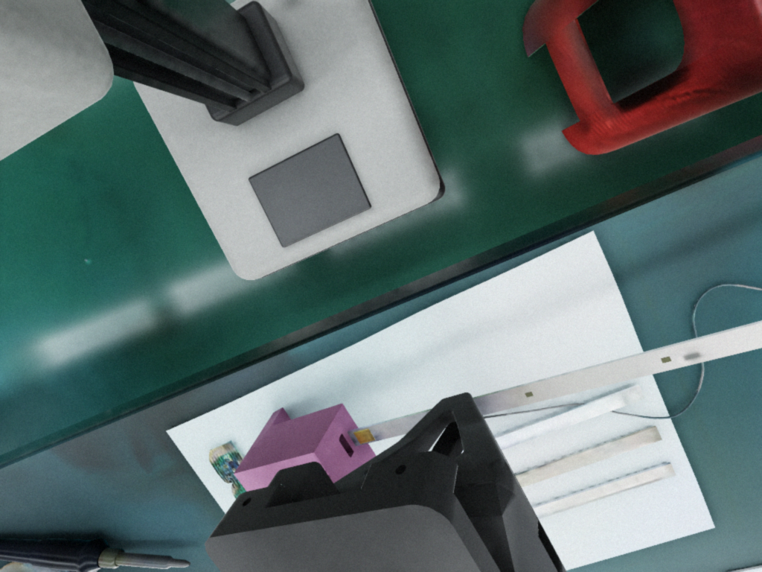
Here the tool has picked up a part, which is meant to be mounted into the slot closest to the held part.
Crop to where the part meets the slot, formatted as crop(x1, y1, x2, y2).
crop(320, 390, 420, 490)
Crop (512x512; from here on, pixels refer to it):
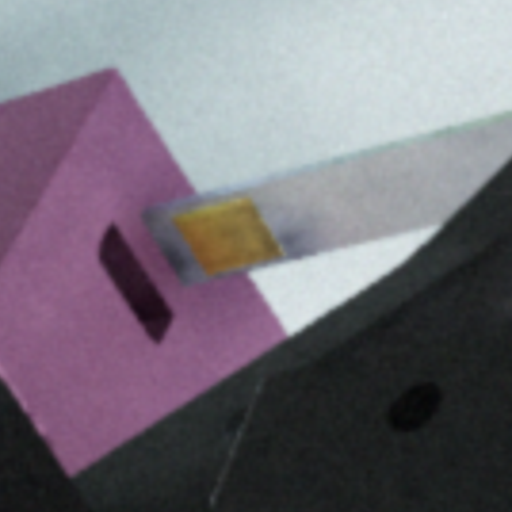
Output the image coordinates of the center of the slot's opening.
(134, 284)
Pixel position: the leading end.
(164, 247)
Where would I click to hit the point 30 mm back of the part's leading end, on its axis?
(416, 183)
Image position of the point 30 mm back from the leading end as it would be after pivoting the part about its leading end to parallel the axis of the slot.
(415, 179)
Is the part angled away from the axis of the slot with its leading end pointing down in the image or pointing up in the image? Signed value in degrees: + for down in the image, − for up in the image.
-1
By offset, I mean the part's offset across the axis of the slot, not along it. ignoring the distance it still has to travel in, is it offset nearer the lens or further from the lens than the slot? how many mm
further from the lens, 5.4 mm
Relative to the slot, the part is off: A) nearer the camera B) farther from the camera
B
